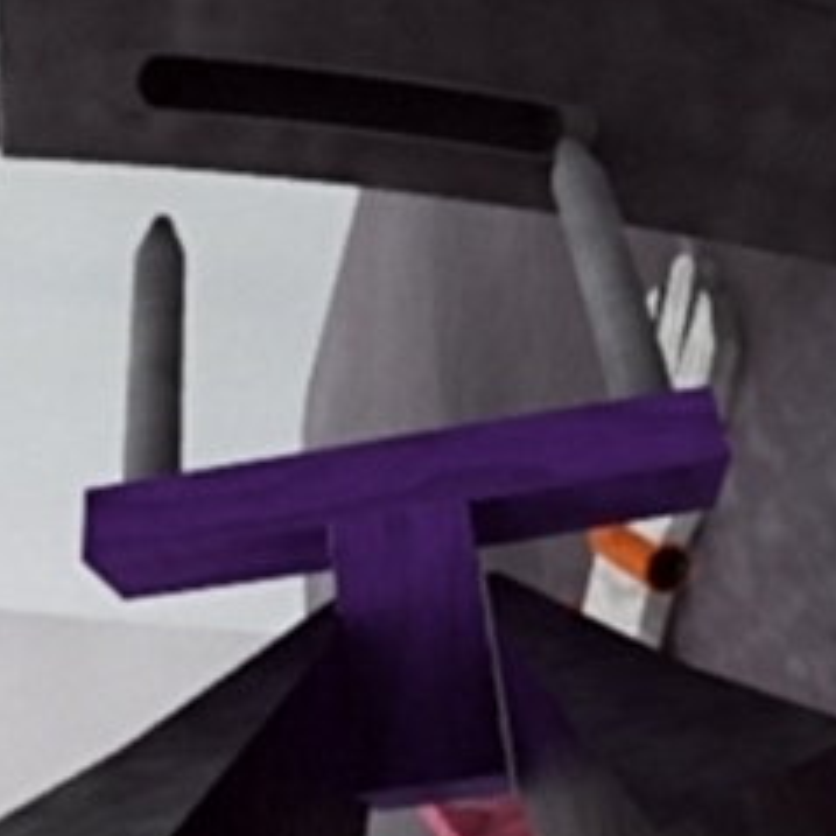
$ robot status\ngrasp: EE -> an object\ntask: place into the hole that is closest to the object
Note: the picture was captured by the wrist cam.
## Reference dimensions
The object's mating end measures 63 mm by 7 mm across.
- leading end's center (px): [361, 178]
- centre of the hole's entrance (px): [357, 102]
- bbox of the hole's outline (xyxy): [135, 52, 573, 157]
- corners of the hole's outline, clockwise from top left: [138, 52], [573, 108], [555, 157], [135, 107]
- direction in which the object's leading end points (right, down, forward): [-0.10, -0.87, 0.48]
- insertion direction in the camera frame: [-0.06, -0.79, 0.62]
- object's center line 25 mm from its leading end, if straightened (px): [371, 301]
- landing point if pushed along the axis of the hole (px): [355, 106]

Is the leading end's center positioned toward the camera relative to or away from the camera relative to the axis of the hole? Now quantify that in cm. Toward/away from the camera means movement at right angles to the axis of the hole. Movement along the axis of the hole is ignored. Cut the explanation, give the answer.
0.07 cm away

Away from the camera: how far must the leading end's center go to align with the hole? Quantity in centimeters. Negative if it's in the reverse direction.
-0.07

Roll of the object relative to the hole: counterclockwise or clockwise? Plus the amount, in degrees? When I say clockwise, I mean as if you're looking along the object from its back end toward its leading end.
21° counterclockwise

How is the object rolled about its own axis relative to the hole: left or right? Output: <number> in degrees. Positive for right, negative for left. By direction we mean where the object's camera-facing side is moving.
-21

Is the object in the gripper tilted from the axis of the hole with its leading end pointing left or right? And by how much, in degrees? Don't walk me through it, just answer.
2° left

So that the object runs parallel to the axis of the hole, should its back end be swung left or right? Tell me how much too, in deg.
2° left

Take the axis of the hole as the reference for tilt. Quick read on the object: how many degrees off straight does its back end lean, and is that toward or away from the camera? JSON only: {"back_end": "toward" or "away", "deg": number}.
{"back_end": "away", "deg": 9}

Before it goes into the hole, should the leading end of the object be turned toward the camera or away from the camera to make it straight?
away
